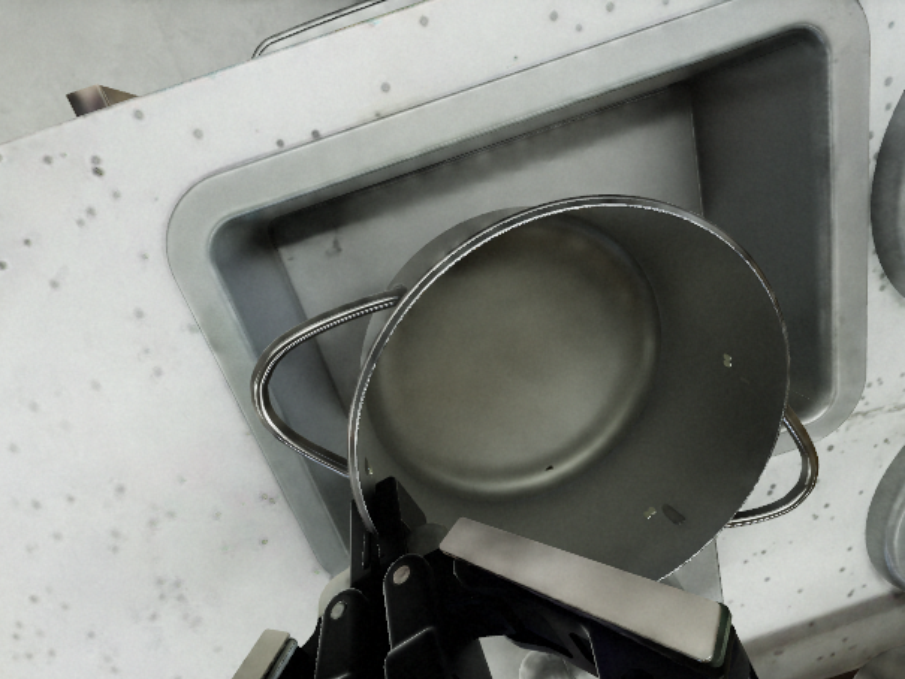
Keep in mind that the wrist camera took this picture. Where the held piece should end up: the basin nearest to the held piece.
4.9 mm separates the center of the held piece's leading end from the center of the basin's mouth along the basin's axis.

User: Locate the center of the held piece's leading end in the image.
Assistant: (511, 362)
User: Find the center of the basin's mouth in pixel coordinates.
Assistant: (561, 334)
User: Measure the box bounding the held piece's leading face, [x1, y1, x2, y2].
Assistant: [377, 224, 637, 479]
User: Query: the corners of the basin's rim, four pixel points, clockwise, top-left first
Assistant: (197, 230), (830, 15), (836, 413), (359, 573)
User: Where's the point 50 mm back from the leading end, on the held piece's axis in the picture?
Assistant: (564, 419)
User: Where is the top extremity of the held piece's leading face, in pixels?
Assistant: (519, 224)
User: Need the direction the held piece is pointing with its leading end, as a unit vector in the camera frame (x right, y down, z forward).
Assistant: [-0.17, -0.34, 0.93]
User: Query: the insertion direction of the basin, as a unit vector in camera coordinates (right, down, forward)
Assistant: [-0.12, -0.35, 0.93]
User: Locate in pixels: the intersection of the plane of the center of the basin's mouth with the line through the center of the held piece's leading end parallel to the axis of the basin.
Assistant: (508, 358)
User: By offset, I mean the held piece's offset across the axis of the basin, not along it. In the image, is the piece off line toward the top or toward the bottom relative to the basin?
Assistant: Toward the bottom
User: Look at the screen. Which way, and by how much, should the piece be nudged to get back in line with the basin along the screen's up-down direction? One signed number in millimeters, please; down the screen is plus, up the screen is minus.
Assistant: -9.0 mm
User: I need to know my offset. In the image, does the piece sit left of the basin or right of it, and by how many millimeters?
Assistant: Left of it, 20.8 mm
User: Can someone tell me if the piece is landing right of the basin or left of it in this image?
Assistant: It's landing left of it.
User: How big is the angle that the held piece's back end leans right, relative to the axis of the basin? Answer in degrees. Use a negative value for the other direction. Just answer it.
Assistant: 3.1
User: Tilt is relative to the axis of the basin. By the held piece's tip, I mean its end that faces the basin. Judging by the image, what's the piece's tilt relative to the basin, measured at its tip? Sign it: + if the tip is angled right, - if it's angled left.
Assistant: -3.1°
